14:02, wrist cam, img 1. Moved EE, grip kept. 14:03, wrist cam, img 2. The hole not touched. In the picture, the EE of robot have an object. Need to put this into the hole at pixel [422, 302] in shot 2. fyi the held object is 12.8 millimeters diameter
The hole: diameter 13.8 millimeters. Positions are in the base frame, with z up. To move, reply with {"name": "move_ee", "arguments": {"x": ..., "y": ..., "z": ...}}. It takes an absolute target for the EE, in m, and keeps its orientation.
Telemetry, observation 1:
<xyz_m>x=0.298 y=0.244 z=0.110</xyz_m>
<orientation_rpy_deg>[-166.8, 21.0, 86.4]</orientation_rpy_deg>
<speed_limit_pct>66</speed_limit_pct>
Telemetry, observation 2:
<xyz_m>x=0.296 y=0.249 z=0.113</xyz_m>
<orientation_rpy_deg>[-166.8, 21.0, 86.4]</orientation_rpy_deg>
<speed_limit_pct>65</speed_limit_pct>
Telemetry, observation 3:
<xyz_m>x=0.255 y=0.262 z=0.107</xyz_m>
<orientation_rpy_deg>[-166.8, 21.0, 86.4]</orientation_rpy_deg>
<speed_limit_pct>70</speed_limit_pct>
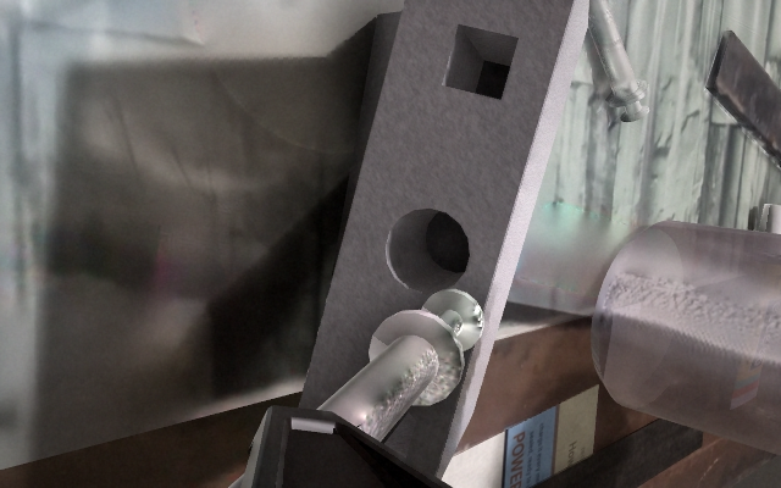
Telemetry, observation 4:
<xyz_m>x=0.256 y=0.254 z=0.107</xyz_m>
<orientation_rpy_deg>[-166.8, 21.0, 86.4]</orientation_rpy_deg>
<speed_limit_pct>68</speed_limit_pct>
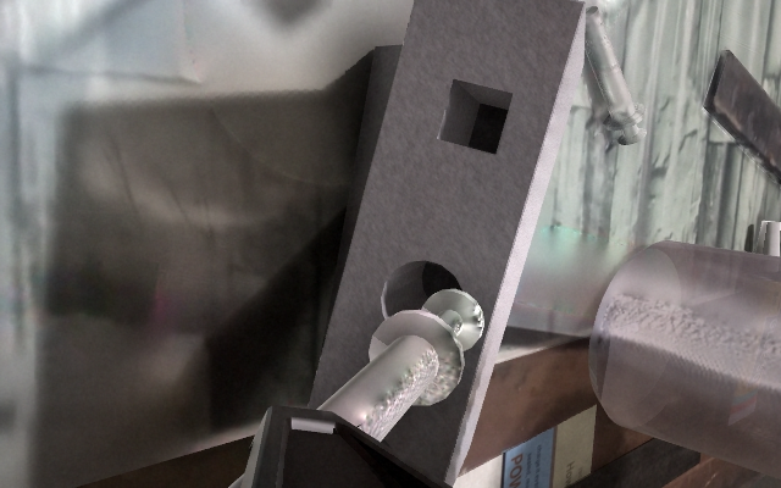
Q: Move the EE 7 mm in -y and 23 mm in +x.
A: {"name": "move_ee", "arguments": {"x": 0.279, "y": 0.247, "z": 0.107}}
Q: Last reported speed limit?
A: 68%
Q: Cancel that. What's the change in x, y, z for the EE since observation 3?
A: x=0.001 y=-0.008 z=0.000
